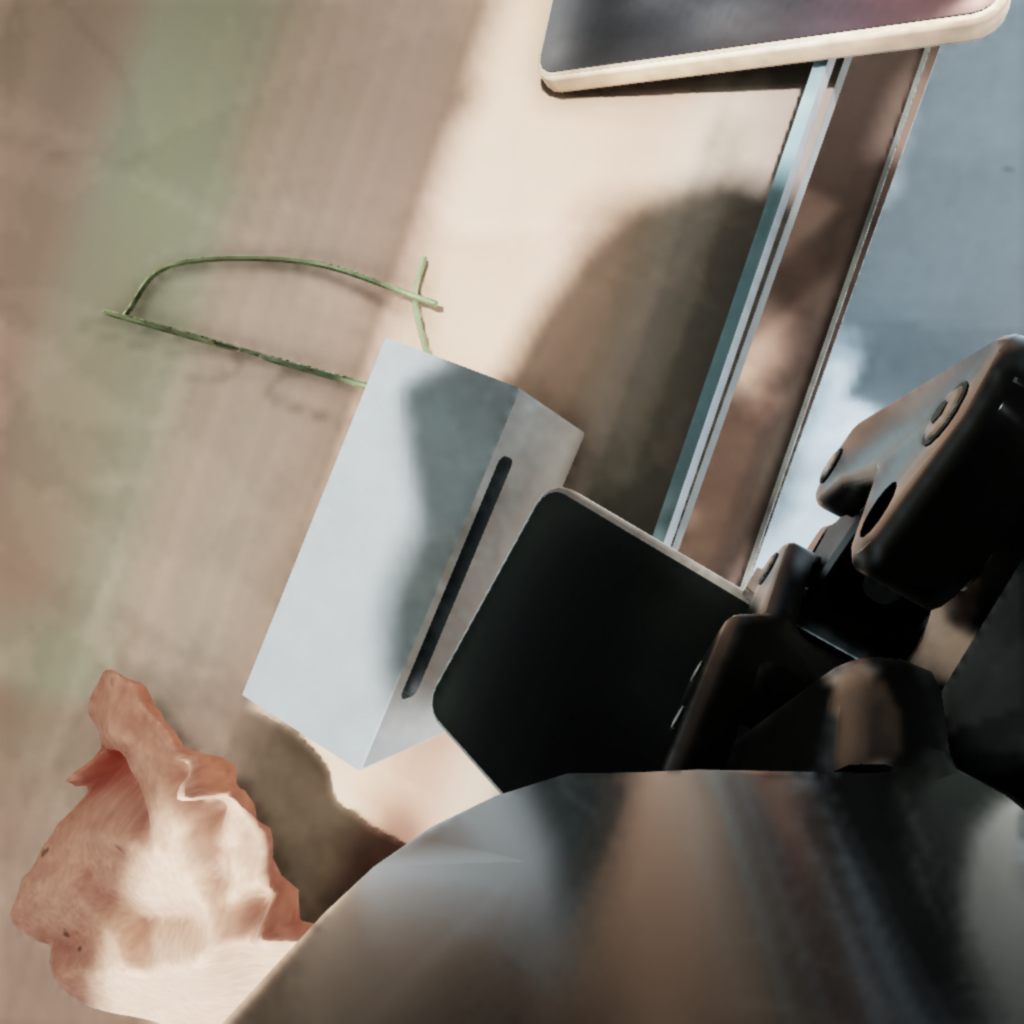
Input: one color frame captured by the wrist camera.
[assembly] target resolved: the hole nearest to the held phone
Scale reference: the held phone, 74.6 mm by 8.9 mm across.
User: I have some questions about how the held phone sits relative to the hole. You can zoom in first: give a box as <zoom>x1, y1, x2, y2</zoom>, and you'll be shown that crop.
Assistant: <zoom>230, 340, 690, 800</zoom>
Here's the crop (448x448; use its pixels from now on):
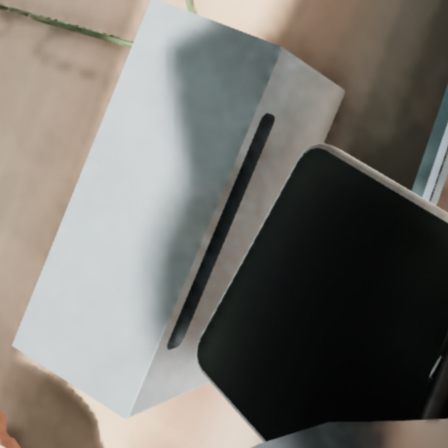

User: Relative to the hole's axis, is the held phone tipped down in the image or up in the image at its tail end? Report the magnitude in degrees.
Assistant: 9.7° down

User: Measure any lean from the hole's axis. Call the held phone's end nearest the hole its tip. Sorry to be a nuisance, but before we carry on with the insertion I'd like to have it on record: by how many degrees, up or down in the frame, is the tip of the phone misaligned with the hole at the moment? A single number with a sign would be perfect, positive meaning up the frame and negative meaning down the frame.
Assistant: +9.7°

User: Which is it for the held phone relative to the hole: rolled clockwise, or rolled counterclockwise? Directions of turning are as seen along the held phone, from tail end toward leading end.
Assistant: Clockwise

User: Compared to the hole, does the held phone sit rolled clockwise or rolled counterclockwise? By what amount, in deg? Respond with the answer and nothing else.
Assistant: 1.7° clockwise

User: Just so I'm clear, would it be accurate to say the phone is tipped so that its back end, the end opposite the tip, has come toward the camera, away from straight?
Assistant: Yes

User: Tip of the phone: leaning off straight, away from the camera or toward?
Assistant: Away

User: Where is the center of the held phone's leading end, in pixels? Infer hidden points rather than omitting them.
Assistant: [255, 249]

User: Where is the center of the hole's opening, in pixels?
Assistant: [221, 232]

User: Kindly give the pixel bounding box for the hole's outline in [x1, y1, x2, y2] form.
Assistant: [167, 113, 274, 347]

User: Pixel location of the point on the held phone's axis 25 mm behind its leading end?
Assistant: [310, 295]

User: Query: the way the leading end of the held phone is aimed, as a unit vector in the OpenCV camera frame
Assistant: [-0.60, -0.40, 0.69]

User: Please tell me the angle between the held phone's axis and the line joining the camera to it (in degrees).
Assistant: 49.0

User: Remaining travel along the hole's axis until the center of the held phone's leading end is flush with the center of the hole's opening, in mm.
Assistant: 12.0 mm

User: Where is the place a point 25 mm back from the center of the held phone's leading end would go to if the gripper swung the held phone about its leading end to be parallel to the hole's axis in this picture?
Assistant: [331, 288]

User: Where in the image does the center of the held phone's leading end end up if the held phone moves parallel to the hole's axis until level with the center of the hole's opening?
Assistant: [221, 232]

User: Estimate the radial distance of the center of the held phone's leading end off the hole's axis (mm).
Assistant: 0.1
